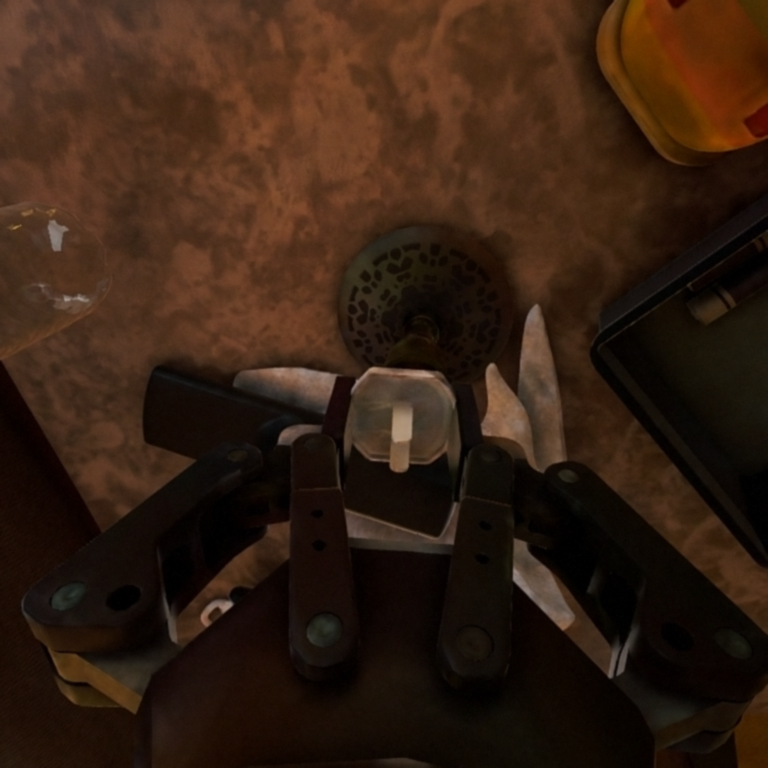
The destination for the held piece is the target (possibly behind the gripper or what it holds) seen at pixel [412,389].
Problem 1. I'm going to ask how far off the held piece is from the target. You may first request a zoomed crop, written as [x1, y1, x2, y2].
[300, 250, 530, 480]
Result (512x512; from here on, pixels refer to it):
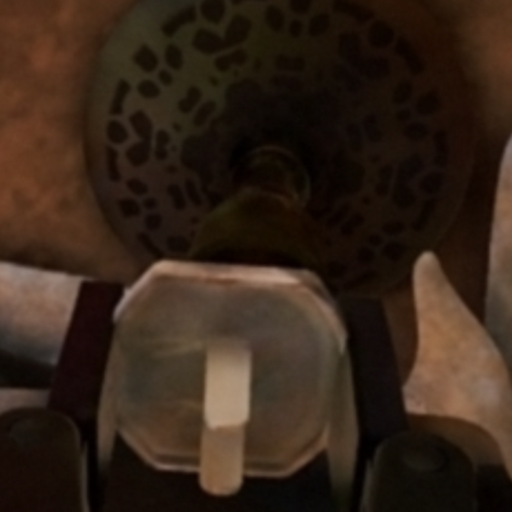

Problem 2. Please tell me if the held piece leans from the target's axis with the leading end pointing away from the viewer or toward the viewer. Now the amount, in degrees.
Toward, 12°

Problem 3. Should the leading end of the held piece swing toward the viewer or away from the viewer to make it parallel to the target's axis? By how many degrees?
Away, 12°

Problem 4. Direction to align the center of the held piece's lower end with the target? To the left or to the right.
Right

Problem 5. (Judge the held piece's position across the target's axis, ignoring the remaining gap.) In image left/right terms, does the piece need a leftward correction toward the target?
No

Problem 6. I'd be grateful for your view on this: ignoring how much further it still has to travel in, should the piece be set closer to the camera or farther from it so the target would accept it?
farther

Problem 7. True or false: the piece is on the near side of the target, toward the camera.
True

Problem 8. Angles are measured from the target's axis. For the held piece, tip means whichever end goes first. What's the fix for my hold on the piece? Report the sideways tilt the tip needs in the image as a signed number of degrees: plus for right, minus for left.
5°

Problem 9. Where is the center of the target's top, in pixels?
x=250, y=311

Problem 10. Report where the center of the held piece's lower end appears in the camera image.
x=227, y=367

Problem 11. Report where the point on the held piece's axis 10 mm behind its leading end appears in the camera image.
x=225, y=415

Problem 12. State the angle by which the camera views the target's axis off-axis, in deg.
28°

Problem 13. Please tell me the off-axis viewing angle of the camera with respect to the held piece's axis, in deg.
43°

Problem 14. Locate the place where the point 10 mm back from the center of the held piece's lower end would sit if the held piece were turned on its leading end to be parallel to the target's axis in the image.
x=221, y=403

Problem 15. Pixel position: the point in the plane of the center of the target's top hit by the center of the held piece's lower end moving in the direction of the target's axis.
x=242, y=277
